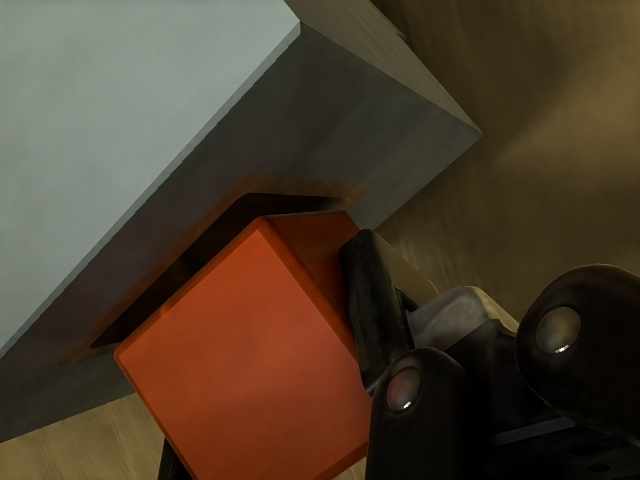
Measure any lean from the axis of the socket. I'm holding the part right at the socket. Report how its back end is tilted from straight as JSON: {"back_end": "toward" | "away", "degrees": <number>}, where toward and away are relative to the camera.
{"back_end": "away", "degrees": 4}
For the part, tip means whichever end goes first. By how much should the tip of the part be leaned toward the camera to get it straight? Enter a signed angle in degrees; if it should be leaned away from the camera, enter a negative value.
-4°
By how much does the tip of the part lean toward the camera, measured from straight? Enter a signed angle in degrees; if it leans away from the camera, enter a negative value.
4°
